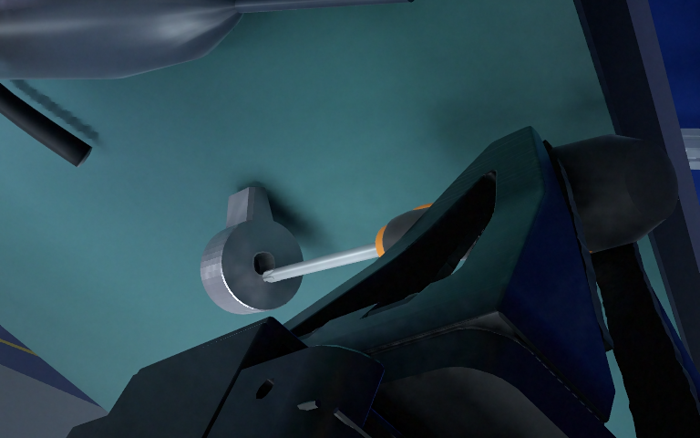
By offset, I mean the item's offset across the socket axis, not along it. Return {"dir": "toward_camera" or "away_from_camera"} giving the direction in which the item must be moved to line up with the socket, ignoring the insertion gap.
{"dir": "away_from_camera"}

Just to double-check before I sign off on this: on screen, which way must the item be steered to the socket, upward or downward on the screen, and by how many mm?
Upward, 4.8 mm

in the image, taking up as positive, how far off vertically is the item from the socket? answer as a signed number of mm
-4.8 mm

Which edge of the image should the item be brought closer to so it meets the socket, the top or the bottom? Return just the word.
top
